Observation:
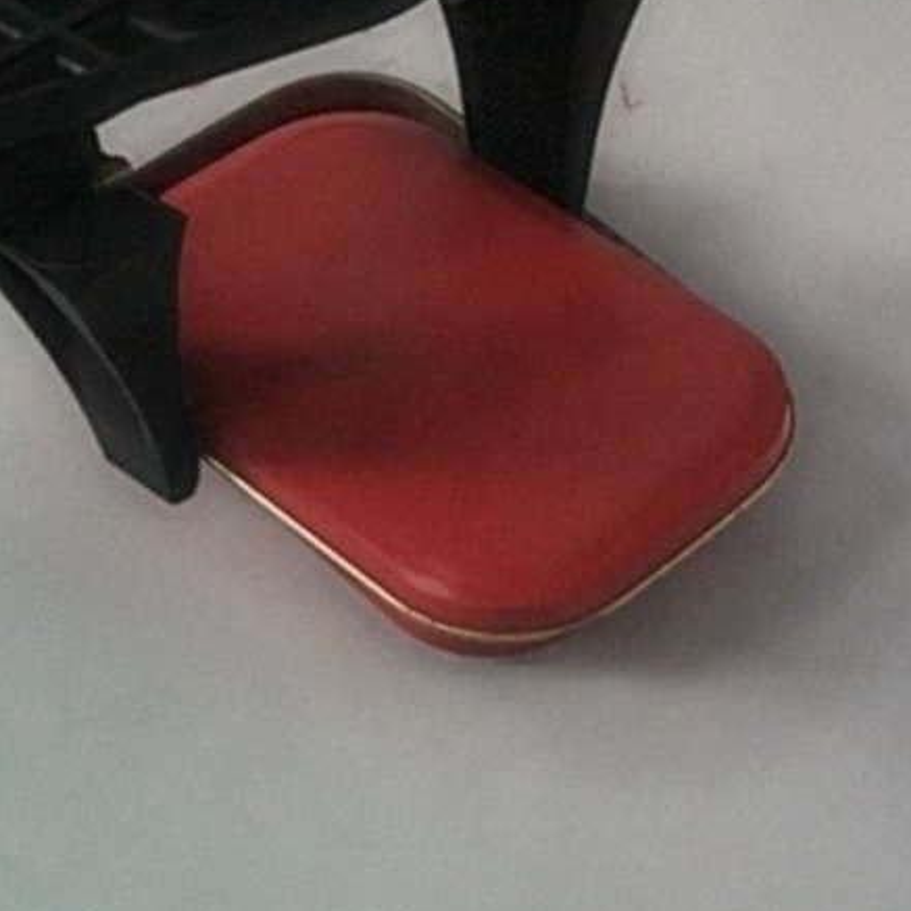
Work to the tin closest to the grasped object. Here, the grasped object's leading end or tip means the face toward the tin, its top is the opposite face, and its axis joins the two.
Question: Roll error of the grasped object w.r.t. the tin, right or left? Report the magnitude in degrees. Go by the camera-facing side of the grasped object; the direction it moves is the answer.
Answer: Right, 2°

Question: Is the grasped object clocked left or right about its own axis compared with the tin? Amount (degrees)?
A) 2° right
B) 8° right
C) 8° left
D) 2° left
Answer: A

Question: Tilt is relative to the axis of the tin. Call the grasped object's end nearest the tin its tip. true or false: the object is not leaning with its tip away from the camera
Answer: true

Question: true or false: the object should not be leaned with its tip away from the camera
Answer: false

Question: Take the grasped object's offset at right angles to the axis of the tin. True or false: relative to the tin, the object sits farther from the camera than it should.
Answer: False

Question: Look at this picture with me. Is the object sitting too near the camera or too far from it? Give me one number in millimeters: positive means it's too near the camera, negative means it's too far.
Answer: +22.3 mm

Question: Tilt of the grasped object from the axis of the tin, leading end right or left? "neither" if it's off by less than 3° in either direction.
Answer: neither

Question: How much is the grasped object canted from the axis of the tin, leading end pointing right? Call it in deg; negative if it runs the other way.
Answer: 0

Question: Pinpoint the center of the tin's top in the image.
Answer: x=411, y=301

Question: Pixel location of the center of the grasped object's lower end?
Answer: x=425, y=363

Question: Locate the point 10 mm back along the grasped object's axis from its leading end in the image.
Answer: x=421, y=323

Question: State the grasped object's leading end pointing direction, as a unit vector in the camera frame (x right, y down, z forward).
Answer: [0.01, 0.78, 0.63]

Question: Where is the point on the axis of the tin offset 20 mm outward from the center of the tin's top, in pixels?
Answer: x=404, y=227

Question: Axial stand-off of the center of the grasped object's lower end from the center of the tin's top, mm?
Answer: 7.1 mm

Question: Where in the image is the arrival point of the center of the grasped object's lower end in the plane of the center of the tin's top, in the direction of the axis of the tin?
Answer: x=427, y=389
